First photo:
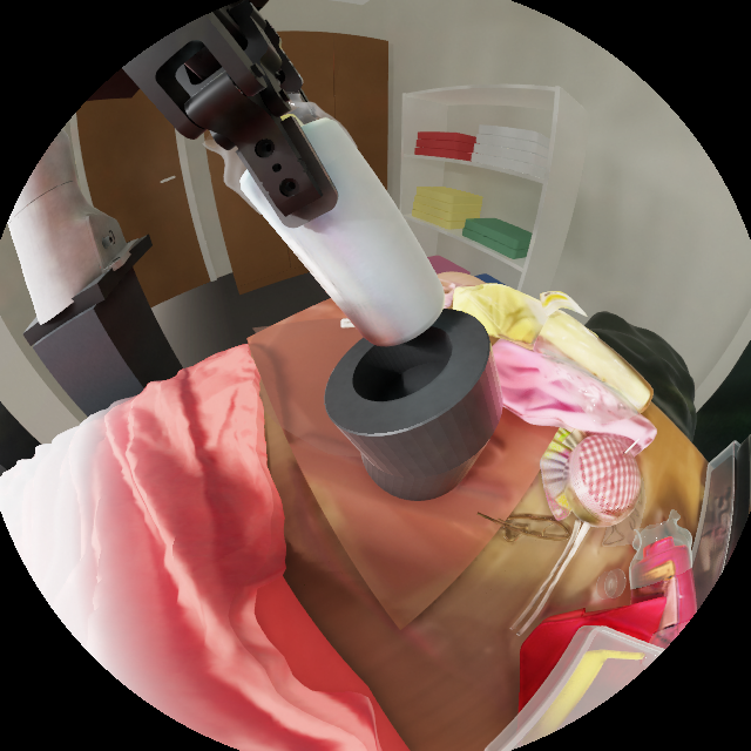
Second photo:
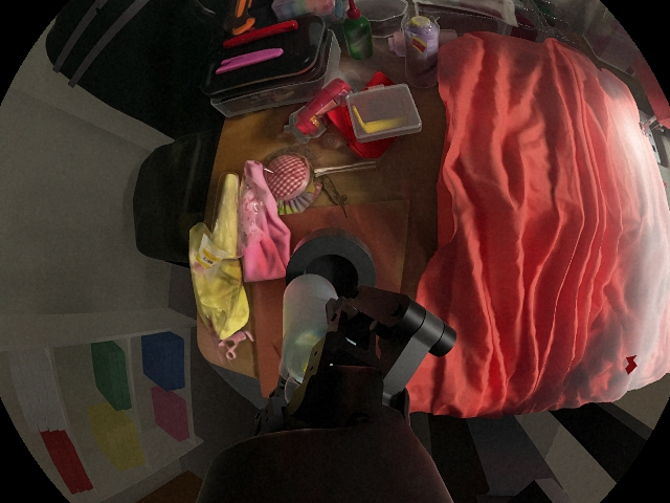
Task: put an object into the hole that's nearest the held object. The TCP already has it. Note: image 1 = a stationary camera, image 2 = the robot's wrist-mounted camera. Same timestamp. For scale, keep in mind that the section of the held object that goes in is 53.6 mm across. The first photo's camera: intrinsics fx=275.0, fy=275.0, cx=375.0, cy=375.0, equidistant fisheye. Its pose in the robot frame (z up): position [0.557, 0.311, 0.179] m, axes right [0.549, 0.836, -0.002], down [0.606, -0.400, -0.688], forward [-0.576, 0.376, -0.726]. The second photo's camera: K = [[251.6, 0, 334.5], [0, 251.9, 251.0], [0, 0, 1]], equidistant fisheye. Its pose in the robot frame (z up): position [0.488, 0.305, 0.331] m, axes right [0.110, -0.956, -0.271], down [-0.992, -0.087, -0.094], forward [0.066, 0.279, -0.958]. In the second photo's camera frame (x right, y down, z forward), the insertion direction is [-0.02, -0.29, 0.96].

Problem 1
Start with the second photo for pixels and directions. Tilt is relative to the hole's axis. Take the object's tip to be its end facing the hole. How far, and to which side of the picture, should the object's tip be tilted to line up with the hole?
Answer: 8.2° to the right

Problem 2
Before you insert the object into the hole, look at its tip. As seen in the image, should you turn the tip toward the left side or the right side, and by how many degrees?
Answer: The right side, 8.2 degrees

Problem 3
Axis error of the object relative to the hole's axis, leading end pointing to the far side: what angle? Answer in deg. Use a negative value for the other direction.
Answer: 5.1

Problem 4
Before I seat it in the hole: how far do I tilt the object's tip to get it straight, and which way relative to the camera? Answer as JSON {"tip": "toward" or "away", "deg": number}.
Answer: {"tip": "toward", "deg": 5.1}

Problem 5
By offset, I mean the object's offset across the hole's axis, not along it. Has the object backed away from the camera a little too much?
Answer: Yes

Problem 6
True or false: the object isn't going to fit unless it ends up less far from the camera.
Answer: True

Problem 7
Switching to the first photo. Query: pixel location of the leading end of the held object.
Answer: (404, 313)

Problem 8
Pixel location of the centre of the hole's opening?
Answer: (400, 359)

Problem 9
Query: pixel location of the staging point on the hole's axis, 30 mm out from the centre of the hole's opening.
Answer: (374, 313)

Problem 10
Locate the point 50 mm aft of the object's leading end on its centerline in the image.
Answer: (356, 243)

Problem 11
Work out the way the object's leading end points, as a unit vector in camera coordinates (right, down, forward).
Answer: [0.52, 0.56, 0.64]

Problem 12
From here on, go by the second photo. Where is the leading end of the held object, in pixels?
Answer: (309, 297)

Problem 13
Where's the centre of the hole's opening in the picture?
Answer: (330, 280)

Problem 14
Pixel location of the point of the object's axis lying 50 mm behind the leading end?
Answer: (314, 320)

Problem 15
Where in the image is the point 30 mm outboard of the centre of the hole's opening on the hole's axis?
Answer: (330, 293)

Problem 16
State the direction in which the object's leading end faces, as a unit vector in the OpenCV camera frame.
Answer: [-0.17, -0.21, 0.96]

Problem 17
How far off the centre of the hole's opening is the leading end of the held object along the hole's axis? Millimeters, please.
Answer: 12.5 mm

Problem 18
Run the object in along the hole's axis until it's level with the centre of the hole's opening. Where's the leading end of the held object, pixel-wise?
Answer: (310, 292)

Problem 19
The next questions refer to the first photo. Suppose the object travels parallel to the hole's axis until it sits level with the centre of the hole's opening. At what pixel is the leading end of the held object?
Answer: (412, 330)

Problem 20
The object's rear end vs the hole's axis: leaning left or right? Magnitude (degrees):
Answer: left, 5.9 degrees

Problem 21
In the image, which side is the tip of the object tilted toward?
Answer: Right
